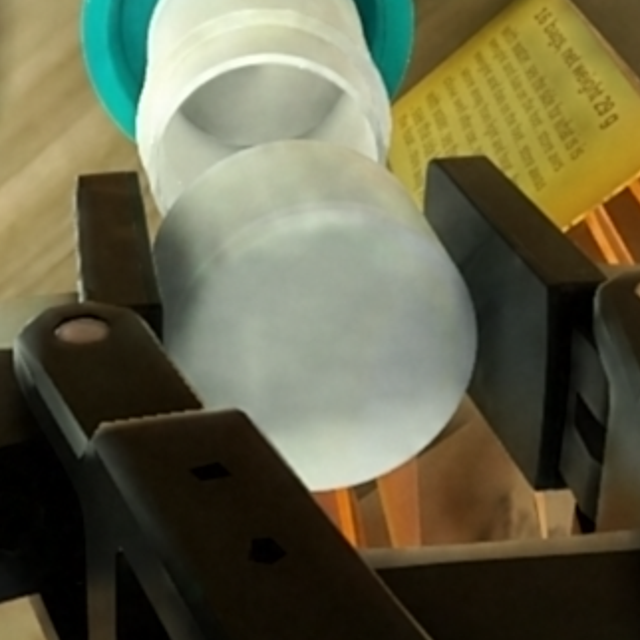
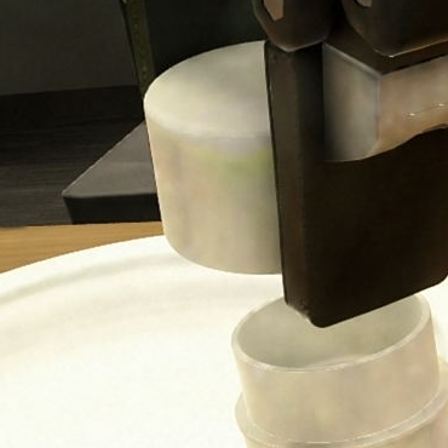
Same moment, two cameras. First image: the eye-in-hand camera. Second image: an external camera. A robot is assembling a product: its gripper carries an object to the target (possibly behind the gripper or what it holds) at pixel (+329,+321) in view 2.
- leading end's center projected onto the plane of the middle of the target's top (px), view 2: (306,335)
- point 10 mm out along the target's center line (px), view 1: (272,202)
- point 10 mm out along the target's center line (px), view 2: (318,259)
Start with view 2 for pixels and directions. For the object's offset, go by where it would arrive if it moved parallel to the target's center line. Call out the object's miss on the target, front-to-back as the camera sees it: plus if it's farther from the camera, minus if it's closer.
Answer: -3.3 mm
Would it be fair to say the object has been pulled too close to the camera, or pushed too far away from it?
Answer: pulled
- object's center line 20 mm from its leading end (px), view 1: (326,360)
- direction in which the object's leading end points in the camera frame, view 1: [-0.07, -0.35, 0.93]
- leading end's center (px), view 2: (282,216)
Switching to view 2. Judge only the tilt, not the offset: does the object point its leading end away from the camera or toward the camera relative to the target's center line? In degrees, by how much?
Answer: away, 5.7°
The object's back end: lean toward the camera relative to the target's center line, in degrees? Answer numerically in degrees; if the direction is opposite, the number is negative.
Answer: 5.7
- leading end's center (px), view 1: (288,273)
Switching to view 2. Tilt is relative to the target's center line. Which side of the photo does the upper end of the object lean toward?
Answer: The right.
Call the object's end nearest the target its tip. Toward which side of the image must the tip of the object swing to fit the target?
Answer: Right
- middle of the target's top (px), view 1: (267,168)
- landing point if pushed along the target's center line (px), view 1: (278,203)
